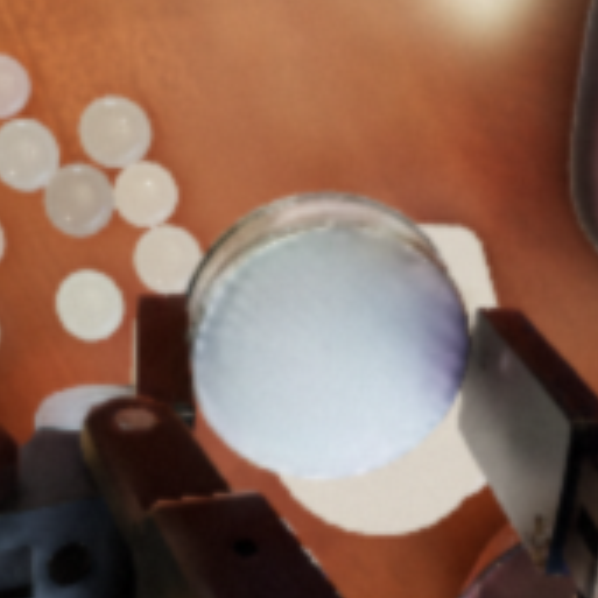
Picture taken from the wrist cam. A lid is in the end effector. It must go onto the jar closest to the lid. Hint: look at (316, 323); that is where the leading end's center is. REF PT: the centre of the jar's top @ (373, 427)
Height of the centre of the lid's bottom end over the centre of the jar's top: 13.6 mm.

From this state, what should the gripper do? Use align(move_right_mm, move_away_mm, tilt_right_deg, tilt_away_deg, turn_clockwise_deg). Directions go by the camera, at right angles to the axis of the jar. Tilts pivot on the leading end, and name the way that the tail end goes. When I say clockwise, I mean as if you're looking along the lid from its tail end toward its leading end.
align(12.7, 18.6, -18, -8, 0)
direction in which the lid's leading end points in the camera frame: [-0.02, -0.31, 0.95]
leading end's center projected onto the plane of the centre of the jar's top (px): (324, 304)
